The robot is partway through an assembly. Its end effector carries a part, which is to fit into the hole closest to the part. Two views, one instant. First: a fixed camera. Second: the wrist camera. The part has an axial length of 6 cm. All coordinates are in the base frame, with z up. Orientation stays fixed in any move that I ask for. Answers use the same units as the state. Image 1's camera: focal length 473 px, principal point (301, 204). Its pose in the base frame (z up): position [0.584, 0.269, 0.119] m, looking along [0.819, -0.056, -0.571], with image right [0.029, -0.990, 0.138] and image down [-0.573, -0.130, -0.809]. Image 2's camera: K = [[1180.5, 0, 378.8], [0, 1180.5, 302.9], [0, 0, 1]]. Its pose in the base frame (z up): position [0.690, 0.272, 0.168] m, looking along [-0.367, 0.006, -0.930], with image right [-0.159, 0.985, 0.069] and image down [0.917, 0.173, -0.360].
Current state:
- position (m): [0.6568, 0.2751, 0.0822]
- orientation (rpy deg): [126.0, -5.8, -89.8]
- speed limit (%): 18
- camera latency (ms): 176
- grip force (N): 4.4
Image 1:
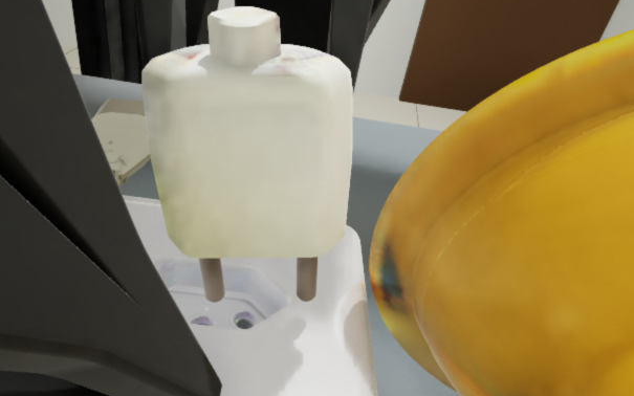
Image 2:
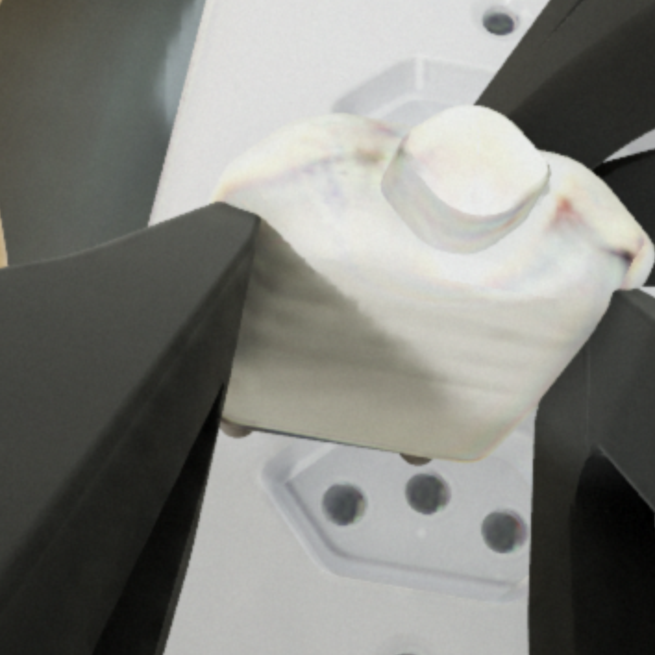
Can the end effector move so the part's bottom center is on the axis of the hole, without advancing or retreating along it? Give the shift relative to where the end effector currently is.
[0.0042, 0.0126, 0.0000]
